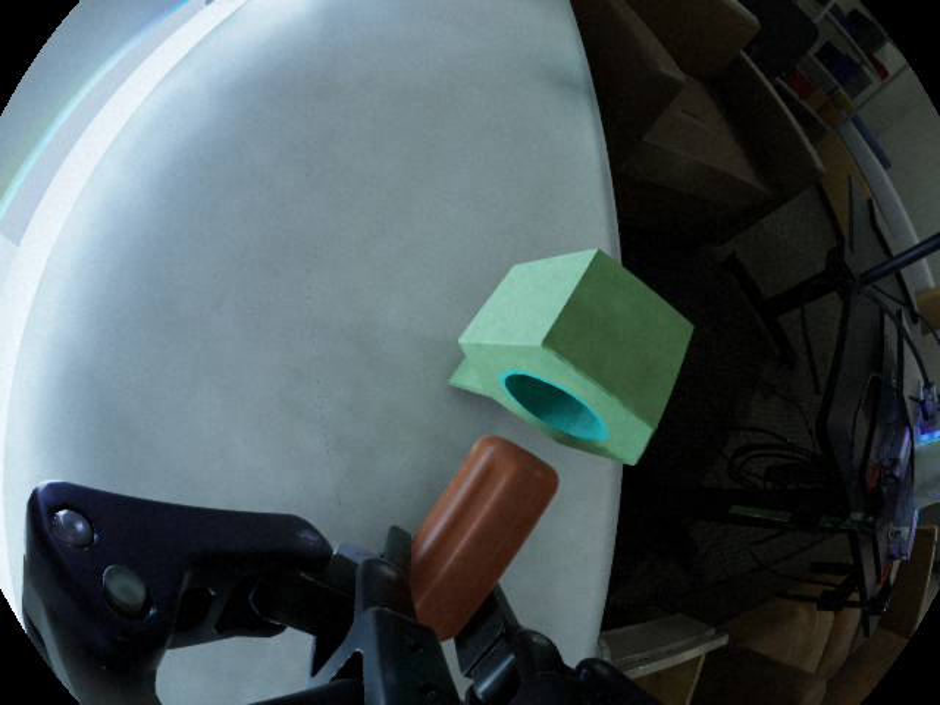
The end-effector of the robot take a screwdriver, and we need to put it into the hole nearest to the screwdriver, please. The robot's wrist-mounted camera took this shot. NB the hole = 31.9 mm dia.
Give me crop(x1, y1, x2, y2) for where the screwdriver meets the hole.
crop(340, 300, 710, 670)
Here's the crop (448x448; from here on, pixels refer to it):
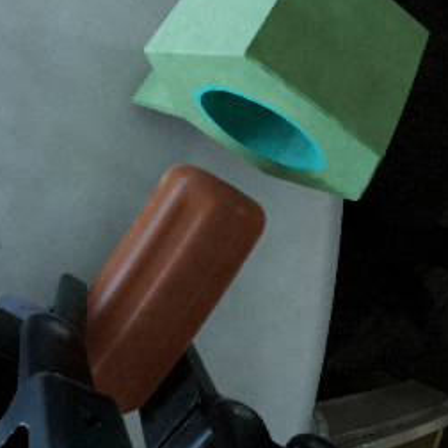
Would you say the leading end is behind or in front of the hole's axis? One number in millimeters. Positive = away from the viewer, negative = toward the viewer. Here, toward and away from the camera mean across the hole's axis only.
18
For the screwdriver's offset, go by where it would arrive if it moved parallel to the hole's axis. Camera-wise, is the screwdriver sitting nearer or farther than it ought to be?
farther
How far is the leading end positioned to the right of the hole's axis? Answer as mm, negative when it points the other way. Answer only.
0
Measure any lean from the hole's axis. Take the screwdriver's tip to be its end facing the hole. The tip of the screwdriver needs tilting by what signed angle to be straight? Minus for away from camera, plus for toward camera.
-4°
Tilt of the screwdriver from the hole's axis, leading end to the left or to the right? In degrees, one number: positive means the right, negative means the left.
-1
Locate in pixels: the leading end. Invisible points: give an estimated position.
(224, 185)
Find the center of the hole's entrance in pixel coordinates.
(258, 131)
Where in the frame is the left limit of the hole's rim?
(199, 97)
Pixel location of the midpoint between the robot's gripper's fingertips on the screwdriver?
(113, 333)
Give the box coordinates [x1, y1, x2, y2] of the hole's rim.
[200, 90, 319, 168]
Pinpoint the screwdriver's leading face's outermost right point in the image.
(267, 210)
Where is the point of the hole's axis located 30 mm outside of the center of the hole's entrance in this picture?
(188, 243)
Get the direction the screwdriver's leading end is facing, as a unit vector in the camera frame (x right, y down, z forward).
[0.54, -0.80, 0.25]
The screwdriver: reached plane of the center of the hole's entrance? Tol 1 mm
No
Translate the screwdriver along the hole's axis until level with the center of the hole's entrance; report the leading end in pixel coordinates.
(246, 149)
